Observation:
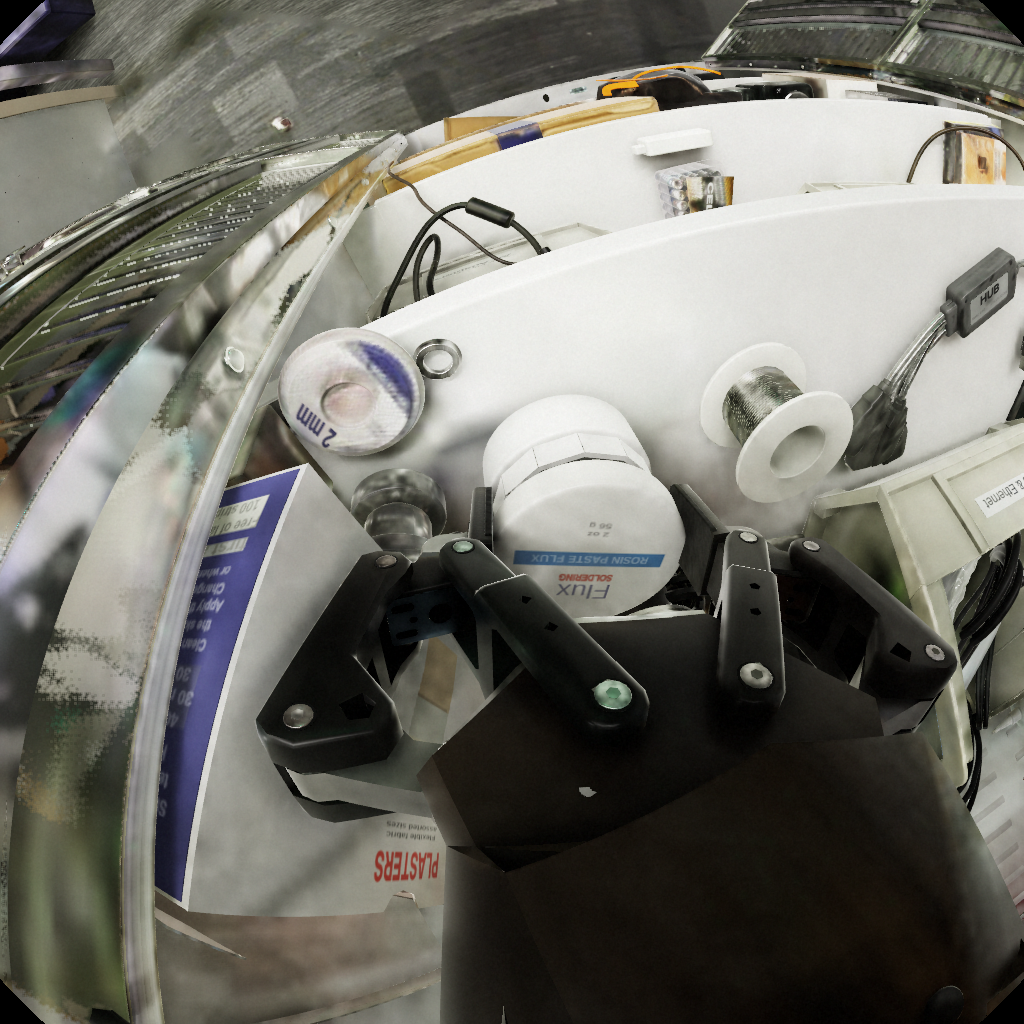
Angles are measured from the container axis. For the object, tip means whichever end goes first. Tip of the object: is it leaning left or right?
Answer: Right.

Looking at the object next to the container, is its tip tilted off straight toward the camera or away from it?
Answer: Its tip is tilted off away from the camera.

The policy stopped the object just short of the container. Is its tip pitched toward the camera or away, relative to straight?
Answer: Its tip is pitched away from the camera.

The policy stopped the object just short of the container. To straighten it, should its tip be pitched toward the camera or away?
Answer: Its tip should be pitched toward the camera.
